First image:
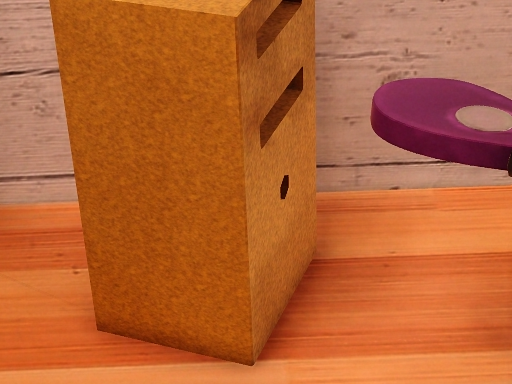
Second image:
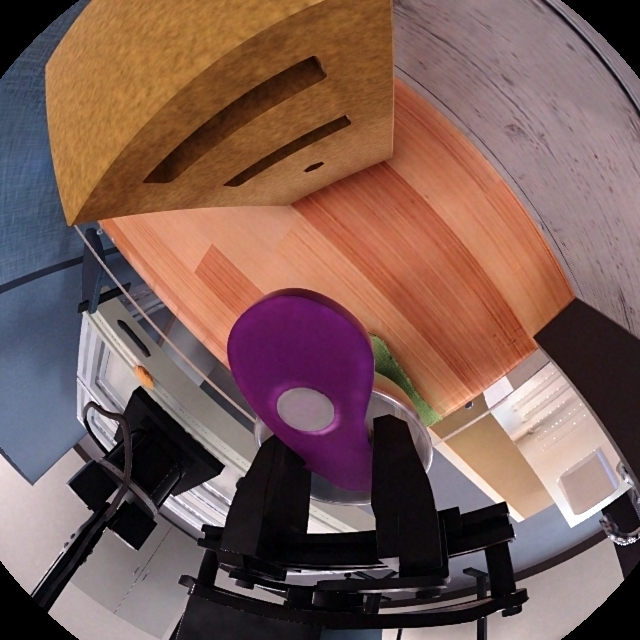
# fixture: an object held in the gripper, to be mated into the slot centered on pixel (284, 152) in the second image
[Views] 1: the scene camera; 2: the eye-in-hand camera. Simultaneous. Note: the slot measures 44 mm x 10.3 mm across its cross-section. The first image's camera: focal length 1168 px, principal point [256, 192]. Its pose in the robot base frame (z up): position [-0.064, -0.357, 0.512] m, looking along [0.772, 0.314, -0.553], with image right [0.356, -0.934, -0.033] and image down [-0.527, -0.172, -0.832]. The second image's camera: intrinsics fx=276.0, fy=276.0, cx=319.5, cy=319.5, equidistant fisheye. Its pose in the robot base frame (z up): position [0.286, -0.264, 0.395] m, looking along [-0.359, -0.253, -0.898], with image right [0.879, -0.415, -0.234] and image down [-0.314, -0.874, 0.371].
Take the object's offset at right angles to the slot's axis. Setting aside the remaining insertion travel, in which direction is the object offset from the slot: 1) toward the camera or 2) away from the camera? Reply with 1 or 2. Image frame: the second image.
1
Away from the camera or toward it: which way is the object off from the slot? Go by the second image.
toward
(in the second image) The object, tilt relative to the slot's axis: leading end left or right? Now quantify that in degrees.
Right, 1 deg
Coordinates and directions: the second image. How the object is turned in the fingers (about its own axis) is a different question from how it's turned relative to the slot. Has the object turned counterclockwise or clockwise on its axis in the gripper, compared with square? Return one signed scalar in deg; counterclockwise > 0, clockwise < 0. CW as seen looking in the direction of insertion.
-3
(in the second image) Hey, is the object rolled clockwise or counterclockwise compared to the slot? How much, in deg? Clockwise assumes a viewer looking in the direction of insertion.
Clockwise, 6 deg
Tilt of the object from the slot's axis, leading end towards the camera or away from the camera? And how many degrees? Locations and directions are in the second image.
Towards, 3 deg
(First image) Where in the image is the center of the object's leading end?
[373, 102]
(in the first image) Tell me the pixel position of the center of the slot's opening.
[282, 106]
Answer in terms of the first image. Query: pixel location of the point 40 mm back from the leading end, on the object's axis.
[498, 127]
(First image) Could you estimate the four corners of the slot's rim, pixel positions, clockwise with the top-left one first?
[302, 64], [303, 90], [260, 151], [259, 124]
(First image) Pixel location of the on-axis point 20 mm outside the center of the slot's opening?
[337, 115]
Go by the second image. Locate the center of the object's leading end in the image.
[265, 296]
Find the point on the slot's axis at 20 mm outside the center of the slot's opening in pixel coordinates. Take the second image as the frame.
[312, 207]
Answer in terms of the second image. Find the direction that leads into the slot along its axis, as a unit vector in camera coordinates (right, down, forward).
[-0.42, -0.87, -0.25]
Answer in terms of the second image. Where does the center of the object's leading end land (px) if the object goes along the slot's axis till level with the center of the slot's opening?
[208, 175]
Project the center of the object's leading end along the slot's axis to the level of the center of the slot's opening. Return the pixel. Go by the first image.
[263, 85]
